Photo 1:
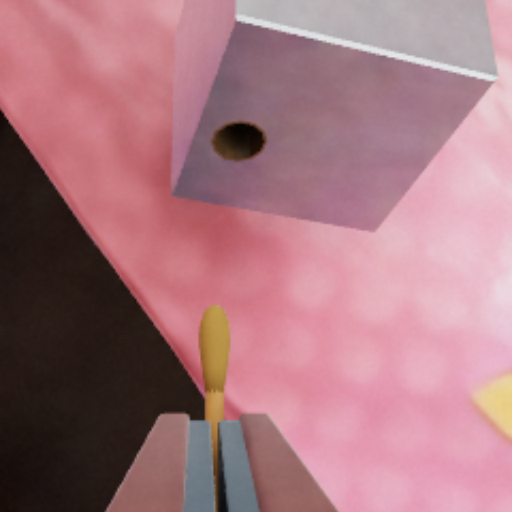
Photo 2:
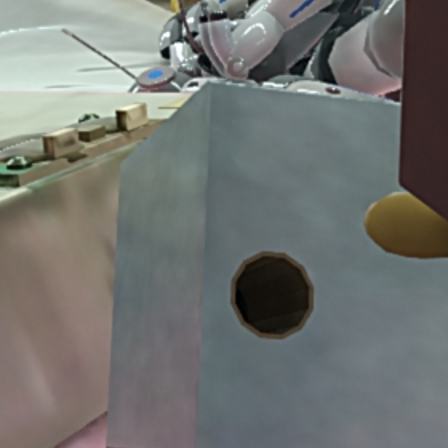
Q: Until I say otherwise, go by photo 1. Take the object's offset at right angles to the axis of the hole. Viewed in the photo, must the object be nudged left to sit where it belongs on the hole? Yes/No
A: No
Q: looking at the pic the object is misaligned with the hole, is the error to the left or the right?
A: to the left
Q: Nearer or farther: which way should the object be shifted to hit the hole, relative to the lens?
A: Farther
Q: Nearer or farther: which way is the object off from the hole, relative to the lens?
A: Nearer
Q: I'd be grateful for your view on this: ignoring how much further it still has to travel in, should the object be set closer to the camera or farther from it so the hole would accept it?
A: farther
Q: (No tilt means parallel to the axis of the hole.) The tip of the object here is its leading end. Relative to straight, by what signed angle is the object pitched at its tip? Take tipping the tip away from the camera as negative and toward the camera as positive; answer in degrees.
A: +14°
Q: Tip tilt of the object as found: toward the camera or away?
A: As found, the tip is tilted 14° toward the camera.
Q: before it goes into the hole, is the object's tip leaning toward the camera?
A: yes
